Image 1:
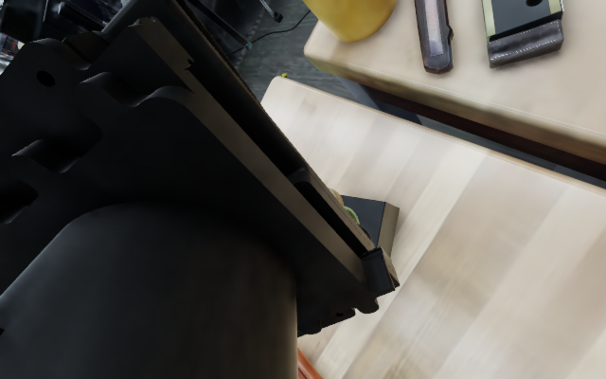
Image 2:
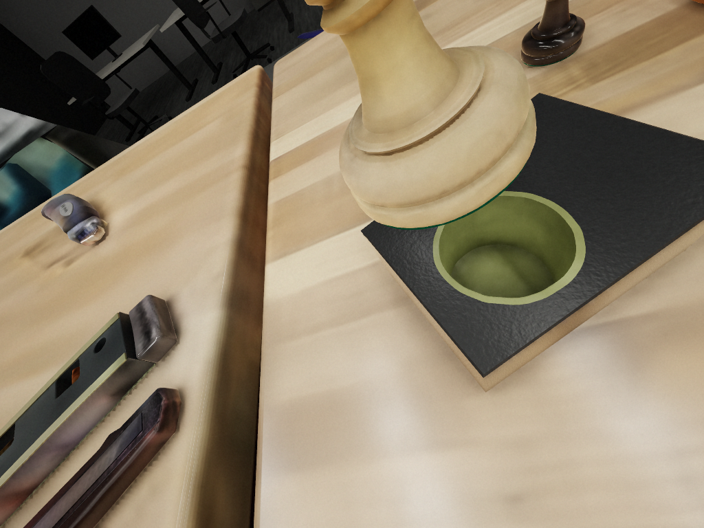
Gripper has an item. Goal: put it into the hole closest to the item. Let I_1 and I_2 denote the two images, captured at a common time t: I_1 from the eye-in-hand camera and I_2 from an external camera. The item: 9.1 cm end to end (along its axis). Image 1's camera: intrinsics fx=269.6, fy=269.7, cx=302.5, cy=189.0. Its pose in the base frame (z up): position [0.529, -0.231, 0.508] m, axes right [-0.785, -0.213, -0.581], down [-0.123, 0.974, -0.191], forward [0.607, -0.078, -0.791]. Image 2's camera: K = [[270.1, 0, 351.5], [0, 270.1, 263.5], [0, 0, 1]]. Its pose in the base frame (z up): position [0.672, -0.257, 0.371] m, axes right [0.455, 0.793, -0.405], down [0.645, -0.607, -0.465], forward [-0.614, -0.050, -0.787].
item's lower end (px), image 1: (324, 207)
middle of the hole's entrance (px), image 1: (340, 226)
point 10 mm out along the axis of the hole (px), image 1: (334, 225)
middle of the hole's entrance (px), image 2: (500, 242)
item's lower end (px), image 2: (432, 160)
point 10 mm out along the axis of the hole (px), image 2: (501, 220)
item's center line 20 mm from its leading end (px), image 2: (383, 41)
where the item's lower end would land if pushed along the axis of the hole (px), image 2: (454, 259)
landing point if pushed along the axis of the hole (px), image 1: (346, 213)

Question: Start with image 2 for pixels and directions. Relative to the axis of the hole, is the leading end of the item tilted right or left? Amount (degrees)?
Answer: right, 8°

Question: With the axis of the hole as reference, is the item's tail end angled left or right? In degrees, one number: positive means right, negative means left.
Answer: -8

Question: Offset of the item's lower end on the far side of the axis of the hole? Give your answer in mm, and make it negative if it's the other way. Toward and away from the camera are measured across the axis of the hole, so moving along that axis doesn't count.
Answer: -4.2

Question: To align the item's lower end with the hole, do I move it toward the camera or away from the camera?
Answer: away

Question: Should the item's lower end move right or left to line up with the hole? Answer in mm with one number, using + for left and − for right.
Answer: -11.8

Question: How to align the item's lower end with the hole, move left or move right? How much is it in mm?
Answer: right, 11.8 mm

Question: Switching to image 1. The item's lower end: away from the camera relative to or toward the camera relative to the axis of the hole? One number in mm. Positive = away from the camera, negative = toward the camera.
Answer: -4.1

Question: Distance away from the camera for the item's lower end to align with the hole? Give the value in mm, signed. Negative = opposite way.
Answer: +4.1
